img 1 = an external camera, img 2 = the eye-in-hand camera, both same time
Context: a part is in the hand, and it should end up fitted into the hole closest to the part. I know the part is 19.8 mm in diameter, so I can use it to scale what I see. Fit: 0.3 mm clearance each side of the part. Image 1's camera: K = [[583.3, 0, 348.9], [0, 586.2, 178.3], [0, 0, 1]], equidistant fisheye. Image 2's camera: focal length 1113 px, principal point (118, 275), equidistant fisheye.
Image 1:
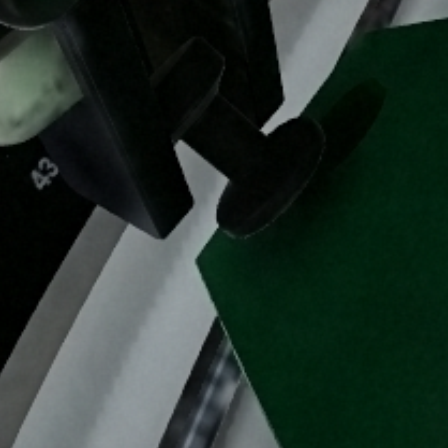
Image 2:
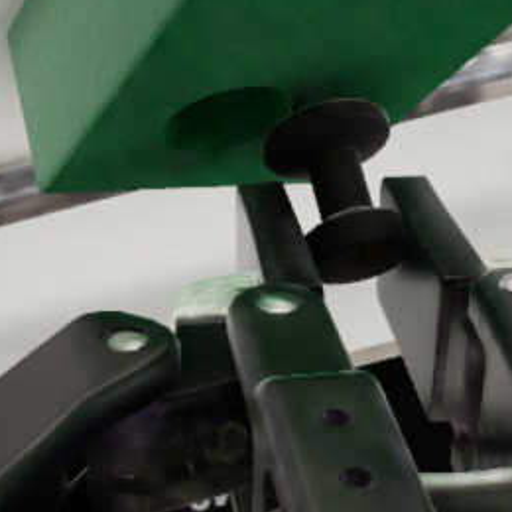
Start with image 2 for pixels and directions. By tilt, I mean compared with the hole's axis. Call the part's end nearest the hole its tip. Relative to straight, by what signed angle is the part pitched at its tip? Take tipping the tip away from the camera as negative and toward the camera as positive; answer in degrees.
-4°

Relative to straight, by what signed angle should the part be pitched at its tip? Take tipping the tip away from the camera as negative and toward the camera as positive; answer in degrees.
+4°

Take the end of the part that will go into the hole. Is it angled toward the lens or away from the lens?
Away from the lens

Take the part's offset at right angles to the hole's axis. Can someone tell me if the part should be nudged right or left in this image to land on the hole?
It should be nudged left.

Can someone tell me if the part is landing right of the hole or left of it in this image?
It's landing right of it.

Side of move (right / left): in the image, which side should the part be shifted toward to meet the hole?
Left
